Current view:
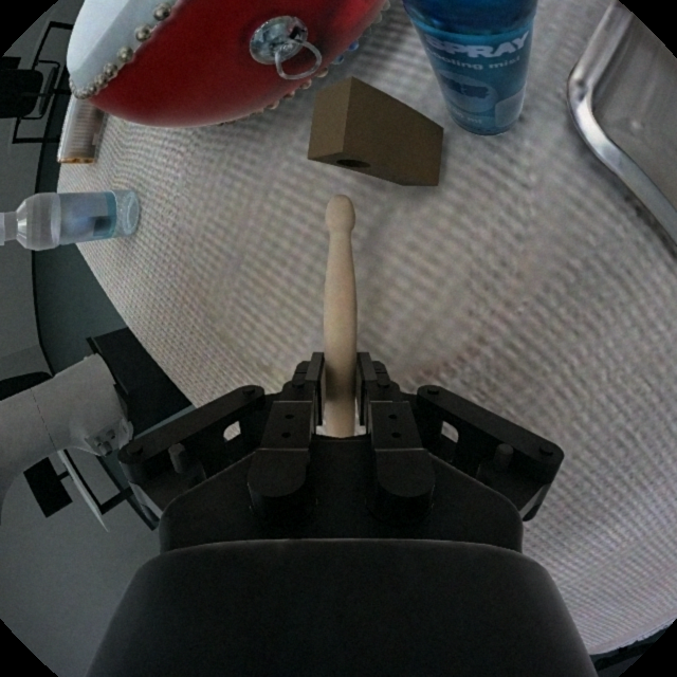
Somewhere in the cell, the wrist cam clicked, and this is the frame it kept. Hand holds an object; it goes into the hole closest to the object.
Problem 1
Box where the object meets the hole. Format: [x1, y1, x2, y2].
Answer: [270, 150, 450, 330]
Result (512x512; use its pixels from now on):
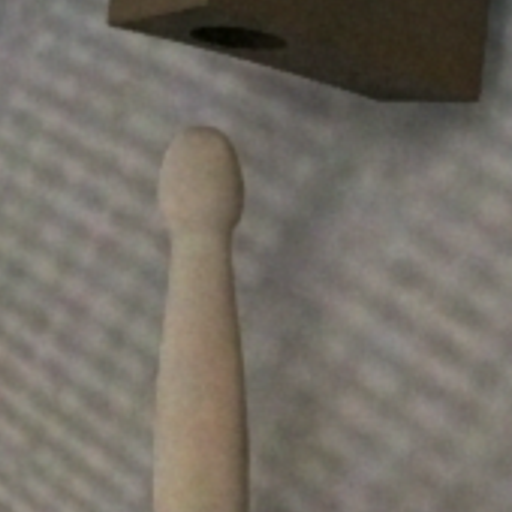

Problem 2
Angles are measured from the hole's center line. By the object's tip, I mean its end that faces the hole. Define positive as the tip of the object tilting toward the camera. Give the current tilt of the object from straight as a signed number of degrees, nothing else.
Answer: -4

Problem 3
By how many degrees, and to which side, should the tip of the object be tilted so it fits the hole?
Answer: 7° to the right

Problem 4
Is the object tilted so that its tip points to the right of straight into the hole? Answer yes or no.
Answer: no

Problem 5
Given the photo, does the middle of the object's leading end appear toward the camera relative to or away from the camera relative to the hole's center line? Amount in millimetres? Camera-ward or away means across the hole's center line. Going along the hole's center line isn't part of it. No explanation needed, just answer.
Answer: 8 mm away

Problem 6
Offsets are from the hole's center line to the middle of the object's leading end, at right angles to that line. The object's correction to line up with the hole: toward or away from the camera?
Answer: Toward

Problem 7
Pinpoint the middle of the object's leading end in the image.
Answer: (201, 126)

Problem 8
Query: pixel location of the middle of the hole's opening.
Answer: (238, 38)

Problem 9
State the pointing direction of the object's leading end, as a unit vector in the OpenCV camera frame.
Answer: [0.00, -0.96, -0.28]

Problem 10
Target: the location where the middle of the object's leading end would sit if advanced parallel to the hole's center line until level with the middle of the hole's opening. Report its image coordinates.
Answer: (210, 46)

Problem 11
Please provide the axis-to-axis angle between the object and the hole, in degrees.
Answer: 8
